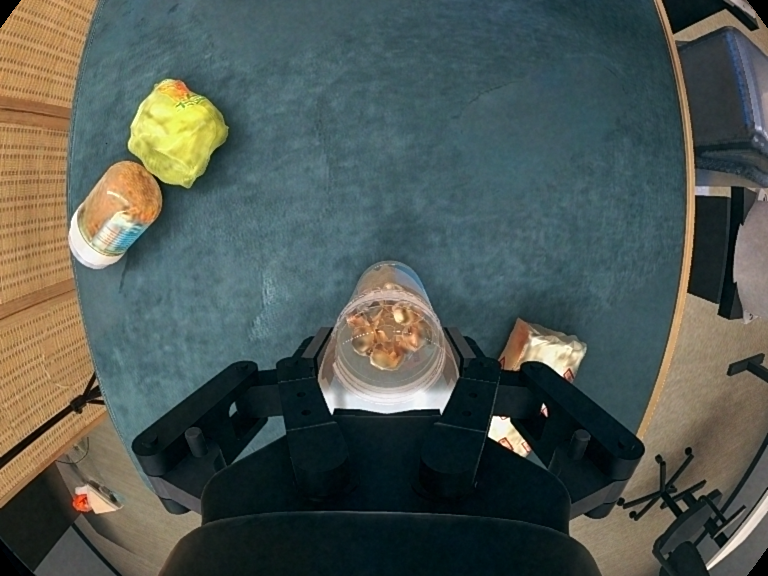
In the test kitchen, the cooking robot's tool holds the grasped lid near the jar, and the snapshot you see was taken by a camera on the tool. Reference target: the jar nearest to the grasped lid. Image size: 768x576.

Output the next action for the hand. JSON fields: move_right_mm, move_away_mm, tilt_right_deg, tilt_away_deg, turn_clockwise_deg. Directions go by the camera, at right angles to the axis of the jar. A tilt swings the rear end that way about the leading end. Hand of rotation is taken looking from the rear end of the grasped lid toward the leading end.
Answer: {"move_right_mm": -0.6, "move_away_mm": -0.3, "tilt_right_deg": -1, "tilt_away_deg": -6, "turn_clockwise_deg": 0}
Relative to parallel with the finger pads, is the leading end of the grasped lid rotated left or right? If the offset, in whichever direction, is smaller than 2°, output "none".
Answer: none
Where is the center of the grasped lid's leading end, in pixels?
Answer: [388, 370]
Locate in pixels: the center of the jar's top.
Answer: [387, 355]
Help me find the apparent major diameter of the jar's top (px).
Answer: 120 px
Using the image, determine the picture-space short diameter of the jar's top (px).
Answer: 107 px
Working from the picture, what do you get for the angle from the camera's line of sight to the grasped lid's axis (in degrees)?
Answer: 35°
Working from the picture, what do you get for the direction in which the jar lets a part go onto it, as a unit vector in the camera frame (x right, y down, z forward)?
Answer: [0.02, -0.24, 0.97]
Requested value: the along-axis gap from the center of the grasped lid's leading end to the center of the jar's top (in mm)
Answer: 13.3 mm
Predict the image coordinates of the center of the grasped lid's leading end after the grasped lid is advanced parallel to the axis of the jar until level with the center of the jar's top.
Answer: [389, 356]
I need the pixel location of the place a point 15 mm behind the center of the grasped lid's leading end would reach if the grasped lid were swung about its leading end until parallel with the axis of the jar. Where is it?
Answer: [388, 389]
